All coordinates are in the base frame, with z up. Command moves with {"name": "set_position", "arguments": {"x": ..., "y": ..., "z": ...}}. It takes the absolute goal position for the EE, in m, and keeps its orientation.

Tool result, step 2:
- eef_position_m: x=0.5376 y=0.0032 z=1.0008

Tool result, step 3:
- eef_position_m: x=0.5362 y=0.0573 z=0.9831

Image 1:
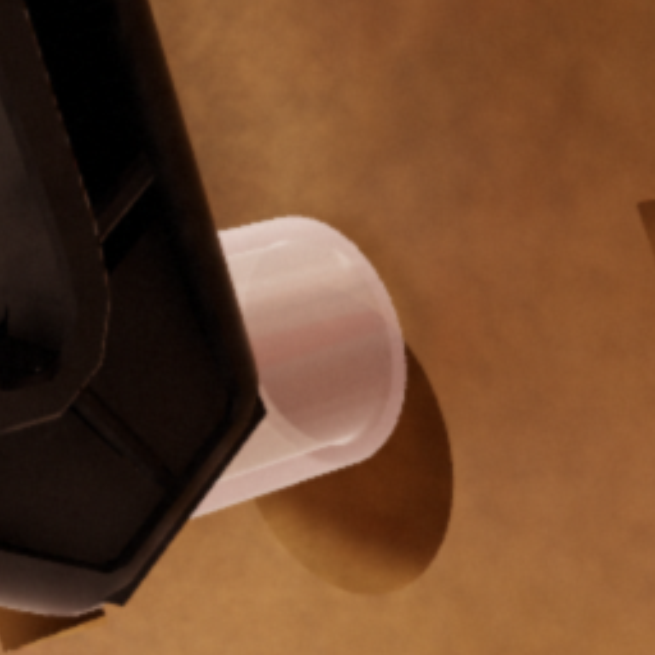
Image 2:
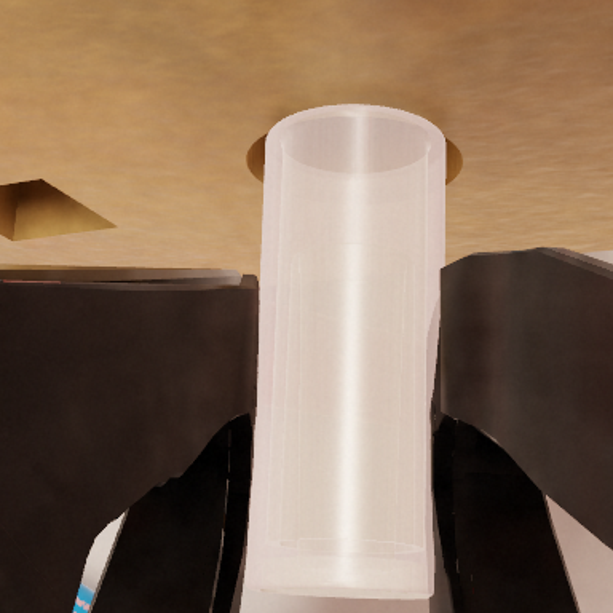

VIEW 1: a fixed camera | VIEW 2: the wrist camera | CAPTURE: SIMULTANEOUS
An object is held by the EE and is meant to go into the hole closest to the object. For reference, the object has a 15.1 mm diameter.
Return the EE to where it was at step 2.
{"name": "set_position", "arguments": {"x": 0.5376, "y": 0.0032, "z": 1.0008}}
